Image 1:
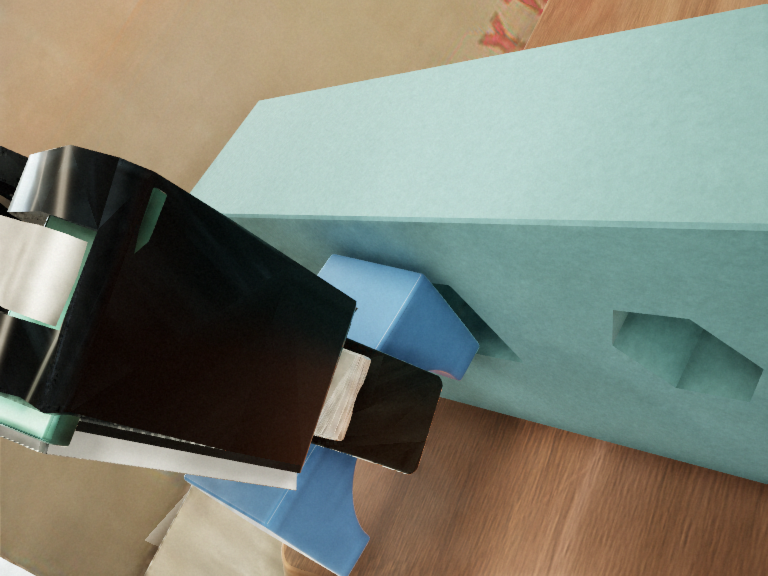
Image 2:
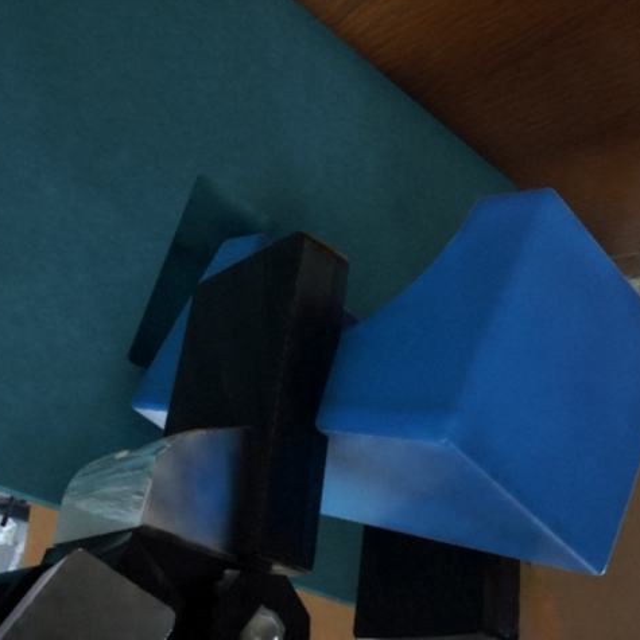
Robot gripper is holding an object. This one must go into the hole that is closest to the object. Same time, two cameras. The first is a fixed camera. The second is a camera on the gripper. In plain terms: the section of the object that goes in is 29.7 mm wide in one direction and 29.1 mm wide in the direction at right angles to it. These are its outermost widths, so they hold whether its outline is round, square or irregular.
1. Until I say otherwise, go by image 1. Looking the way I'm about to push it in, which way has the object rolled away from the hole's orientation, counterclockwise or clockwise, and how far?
Clockwise, 10°.
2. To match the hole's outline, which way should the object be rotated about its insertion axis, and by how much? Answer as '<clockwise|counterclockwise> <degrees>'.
counterclockwise 10
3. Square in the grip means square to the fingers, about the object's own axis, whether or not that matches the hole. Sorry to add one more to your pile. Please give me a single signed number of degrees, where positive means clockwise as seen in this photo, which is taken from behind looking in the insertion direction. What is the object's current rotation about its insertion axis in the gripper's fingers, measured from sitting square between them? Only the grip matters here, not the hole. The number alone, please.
11
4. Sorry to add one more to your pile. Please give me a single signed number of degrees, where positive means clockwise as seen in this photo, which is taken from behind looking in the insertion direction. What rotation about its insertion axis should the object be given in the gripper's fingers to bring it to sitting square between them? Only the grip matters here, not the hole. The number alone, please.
-11
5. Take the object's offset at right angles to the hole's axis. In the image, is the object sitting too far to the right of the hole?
No
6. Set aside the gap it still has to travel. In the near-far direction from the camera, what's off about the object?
It's too near the camera.
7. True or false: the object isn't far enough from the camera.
True
